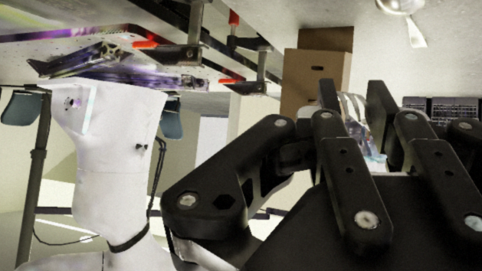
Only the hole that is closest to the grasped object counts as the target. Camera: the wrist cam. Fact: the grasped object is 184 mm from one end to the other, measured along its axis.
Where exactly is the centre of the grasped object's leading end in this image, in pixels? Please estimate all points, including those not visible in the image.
[312, 104]
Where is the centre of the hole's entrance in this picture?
[314, 101]
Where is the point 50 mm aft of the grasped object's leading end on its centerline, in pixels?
[319, 102]
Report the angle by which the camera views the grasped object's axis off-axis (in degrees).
7 degrees
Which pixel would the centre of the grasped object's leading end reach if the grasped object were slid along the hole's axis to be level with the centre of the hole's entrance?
[313, 103]
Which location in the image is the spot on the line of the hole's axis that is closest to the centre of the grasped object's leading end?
[313, 101]
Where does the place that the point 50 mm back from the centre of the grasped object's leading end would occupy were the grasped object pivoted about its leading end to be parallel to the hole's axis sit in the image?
[296, 109]
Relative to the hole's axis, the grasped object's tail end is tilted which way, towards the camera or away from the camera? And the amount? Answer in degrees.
towards, 24 degrees
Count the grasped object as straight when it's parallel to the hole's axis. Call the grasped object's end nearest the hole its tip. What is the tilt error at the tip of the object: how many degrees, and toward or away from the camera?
24° away from the camera
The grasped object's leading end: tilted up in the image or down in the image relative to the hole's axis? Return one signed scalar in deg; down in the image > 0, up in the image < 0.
0
